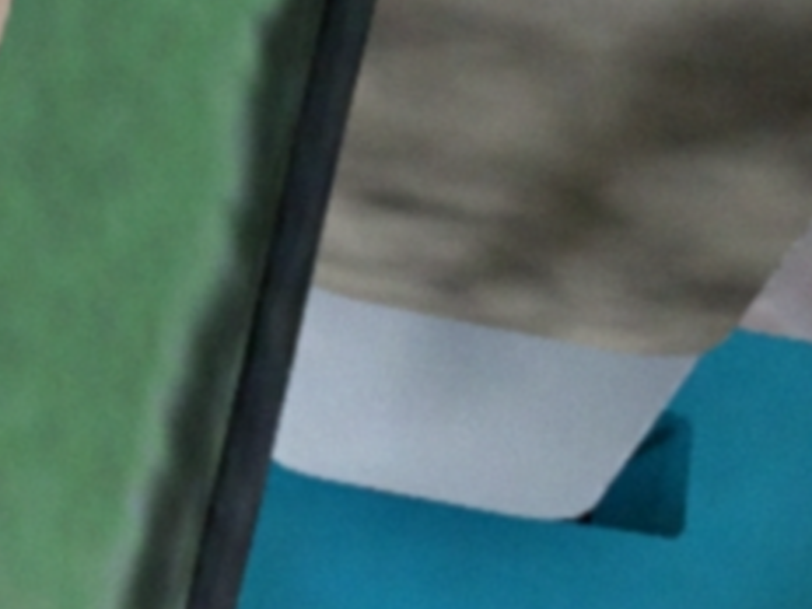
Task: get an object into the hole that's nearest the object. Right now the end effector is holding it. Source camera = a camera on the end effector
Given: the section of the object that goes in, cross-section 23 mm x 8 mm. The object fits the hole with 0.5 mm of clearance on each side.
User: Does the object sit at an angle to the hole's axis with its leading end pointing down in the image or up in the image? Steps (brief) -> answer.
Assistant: Leading end at (429, 442)
50 mm back along its center line: (528, 187)
If it were straight, that would be at (579, 294)
The difference has a component of 106.2 px up in the image
At about 19.83 px/mm, that's 106.2 / 19.83 = 5.4 mm
Its rear end leans asin(5.4 / 50) = 6° that way, so its leading end points down in the image
Answer: down
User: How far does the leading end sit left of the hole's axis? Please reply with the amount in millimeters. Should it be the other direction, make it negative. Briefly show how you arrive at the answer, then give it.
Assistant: Leading end at (429, 442), hole at (529, 450)
Gap along the axis ≈ 3.6 mm
Pushed straight in, it lands at (422, 449)
Its miss has a component of 107.7 px left
Scale that way ≈ 13.59 px/mm
Offset = 107.7 / 13.59 = 7.9 mm
Answer: 7.9
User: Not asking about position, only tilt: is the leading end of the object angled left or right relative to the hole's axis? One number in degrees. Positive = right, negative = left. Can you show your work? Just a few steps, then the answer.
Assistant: Leading end at (429, 442)
50 mm back along its center line: (528, 187)
If it were straight, that would be at (579, 294)
The difference has a component of 48.6 px left
At about 19.57 px/mm, that's 48.6 / 19.57 = 2.5 mm
Its rear end leans asin(2.5 / 50) = 3° that way, so its leading end points right
Answer: 3
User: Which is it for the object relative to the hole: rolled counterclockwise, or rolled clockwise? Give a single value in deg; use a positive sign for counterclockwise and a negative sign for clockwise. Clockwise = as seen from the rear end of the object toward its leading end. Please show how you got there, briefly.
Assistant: Across its leading end, its midline runs from (289, 414) to (568, 469)
Matched to the hole, that would run from (288, 420) to (569, 463)
So it's rolled about 2° clockwise
Answer: -2
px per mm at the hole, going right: 13.5
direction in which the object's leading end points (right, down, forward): [-0.12, 0.51, 0.85]
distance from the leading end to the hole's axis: 7.9 mm
